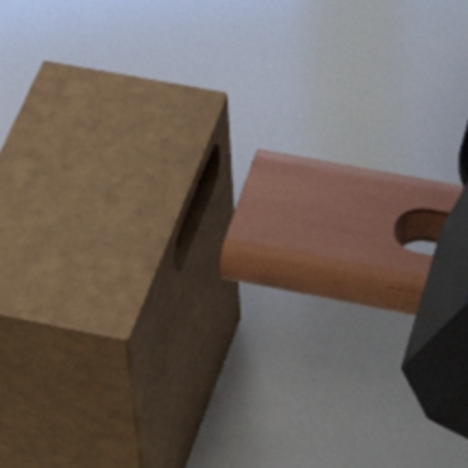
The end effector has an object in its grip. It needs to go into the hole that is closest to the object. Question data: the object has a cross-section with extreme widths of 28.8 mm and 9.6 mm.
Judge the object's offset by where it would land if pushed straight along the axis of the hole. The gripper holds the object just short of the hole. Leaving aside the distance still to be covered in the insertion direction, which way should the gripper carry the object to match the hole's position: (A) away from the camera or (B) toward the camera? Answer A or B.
A

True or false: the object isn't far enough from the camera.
True

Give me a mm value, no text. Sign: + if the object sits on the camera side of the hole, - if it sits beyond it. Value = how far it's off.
6.5
